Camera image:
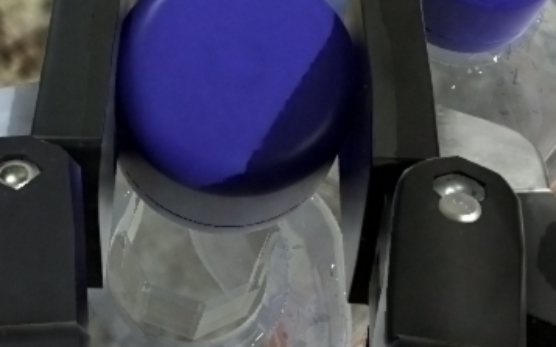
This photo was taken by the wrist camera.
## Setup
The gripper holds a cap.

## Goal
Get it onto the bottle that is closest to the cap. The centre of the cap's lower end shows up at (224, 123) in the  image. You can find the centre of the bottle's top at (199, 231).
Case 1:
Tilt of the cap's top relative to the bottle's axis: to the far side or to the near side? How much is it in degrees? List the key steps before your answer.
If it were straight, the cap would be seen about 23° from end-on
It's seen about 20° from end-on
Its top leans 23 - 20 = 3° to the near side, so its bottom points to the far side
Answer: Near side, 3°

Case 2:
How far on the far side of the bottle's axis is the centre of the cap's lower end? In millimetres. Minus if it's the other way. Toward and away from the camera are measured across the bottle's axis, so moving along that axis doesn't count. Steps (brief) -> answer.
Bottom at (224, 123), bottle at (199, 231)
Gap along the axis ≈ 28.2 mm
Pushed straight on, it lands at (204, 195)
Its miss has a component of 36.4 px to the far side
Scale that way ≈ 6.49 px/mm
Offset = 36.4 / 6.49 = 5.6 mm
Answer: +5.6

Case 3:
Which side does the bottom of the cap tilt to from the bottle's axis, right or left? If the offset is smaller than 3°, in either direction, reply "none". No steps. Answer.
none

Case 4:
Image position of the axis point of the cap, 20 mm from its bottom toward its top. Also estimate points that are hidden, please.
(236, 66)

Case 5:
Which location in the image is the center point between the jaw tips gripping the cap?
(233, 21)

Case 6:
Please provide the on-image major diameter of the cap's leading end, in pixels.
228 px

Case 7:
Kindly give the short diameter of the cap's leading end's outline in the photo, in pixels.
214 px

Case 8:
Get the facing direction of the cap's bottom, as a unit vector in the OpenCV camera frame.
[-0.08, 0.37, 0.93]

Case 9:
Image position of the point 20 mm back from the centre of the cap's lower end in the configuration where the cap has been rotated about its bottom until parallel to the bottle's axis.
(243, 58)

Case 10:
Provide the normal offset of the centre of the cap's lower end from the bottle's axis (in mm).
5.7 mm

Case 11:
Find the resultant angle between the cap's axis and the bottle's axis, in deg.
3°
